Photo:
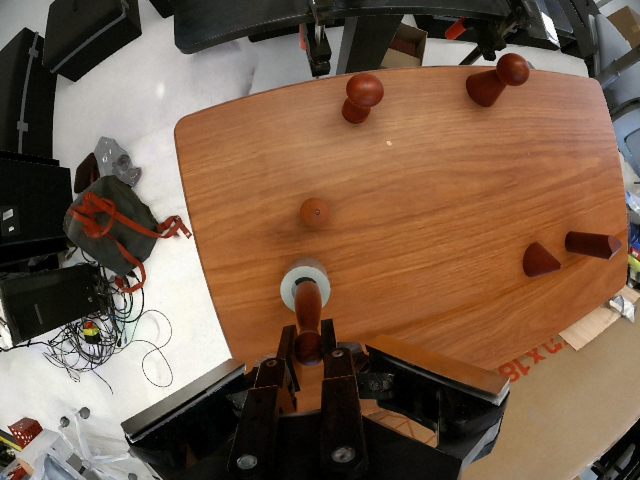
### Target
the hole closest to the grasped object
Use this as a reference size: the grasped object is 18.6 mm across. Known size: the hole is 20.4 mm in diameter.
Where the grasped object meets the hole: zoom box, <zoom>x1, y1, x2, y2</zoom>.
<zoom>260, 240, 360, 340</zoom>
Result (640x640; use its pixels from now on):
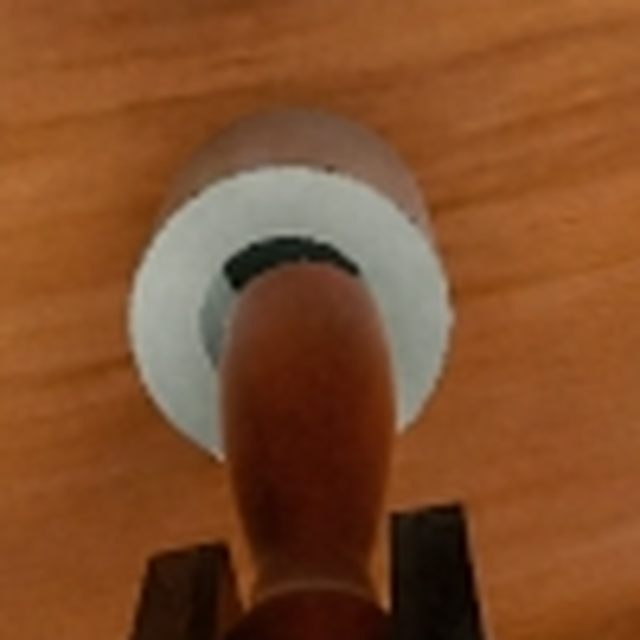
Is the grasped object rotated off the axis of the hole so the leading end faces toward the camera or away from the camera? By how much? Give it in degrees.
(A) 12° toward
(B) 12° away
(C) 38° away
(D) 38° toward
A
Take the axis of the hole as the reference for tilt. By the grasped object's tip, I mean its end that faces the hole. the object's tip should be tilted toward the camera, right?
no
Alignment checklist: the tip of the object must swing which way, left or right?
right
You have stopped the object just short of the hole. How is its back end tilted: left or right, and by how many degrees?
Right, 2°
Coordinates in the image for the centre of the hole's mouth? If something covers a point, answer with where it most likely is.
(289, 323)
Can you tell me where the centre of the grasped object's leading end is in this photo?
(304, 329)
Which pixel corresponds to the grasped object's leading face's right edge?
(384, 331)
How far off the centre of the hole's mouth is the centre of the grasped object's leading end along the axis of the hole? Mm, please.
Hard to tell at this size: roughly 0 to 8 mm. A closer look would settle it.
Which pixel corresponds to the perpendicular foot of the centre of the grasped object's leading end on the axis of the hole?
(289, 330)
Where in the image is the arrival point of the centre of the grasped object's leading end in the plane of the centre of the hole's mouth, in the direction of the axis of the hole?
(305, 323)
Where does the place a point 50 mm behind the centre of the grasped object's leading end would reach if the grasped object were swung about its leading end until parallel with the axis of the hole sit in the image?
(302, 489)
